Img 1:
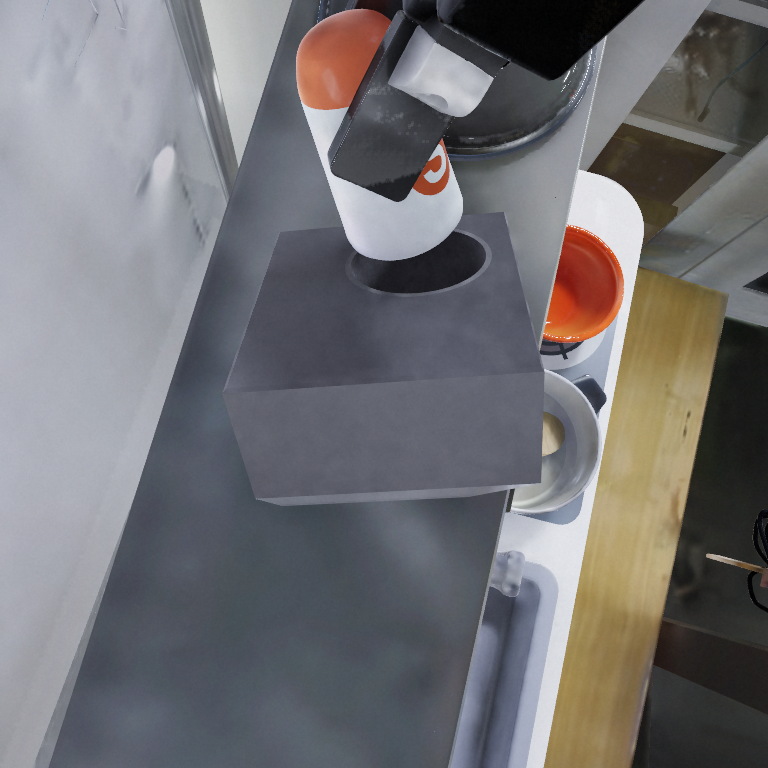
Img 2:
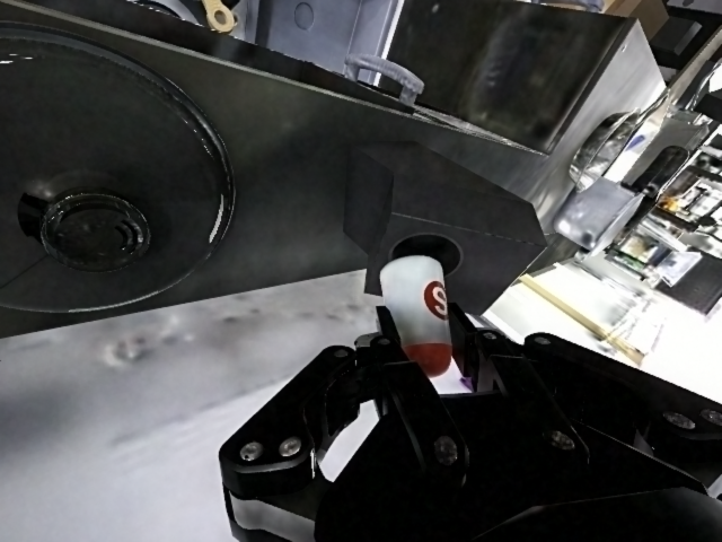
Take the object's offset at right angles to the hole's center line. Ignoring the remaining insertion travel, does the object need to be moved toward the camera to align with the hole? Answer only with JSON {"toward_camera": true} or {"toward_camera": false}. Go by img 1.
{"toward_camera": true}
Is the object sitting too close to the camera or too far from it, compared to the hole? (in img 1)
Too far
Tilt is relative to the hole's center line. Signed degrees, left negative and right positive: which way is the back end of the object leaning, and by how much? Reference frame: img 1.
-11°
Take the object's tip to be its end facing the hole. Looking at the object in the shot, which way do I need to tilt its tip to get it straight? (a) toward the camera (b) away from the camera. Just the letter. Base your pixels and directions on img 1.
a
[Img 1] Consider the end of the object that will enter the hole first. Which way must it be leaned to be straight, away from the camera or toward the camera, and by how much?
Toward the camera, 11°
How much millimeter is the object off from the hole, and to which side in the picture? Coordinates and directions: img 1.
2.2 mm to the left
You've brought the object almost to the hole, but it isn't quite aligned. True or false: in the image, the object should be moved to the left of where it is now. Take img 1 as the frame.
False
